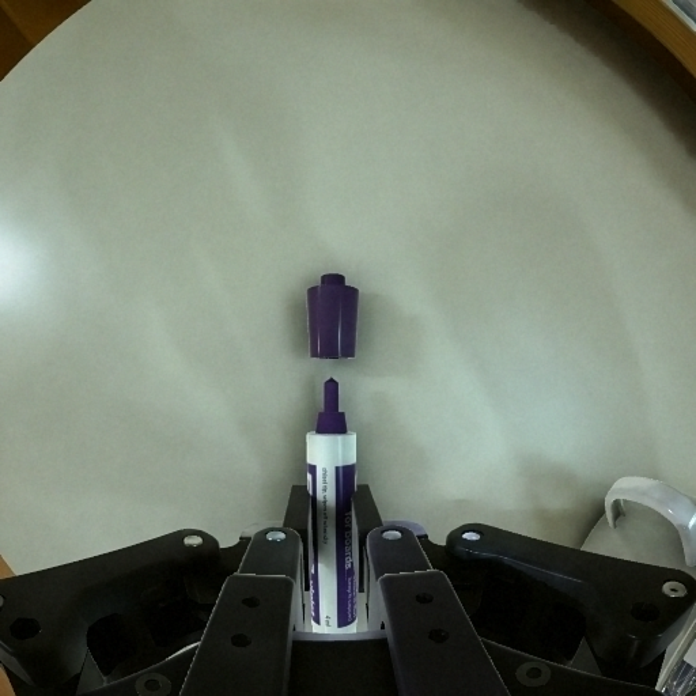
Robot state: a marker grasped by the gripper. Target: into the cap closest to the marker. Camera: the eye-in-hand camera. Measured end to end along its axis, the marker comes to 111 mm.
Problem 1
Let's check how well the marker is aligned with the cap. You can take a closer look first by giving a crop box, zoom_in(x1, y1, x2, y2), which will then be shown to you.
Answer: zoom_in(240, 320, 380, 460)
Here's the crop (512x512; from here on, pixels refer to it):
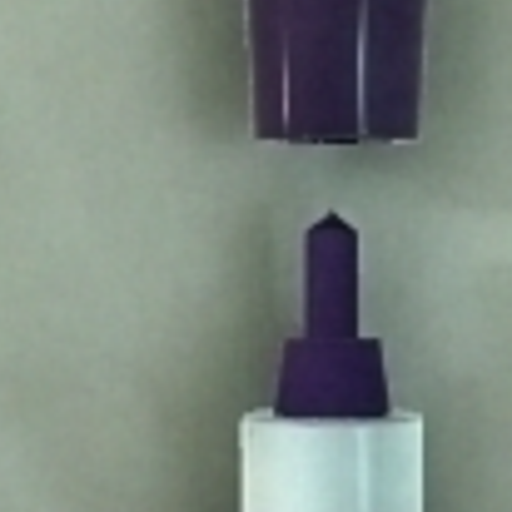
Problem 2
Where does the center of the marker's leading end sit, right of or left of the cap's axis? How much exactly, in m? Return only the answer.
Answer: 0.000 m
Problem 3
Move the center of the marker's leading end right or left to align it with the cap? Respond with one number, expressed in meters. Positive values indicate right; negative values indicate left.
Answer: 0.000
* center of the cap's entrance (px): (336,142)
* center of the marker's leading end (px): (331,210)
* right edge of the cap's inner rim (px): (395,142)
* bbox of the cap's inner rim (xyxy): [277, 139, 395, 144]
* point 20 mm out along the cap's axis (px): (337,352)
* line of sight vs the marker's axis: 86°
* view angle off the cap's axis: 88°
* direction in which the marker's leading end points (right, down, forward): [0.00, -0.99, 0.15]
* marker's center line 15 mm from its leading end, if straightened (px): (332,369)
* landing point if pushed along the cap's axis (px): (331,141)
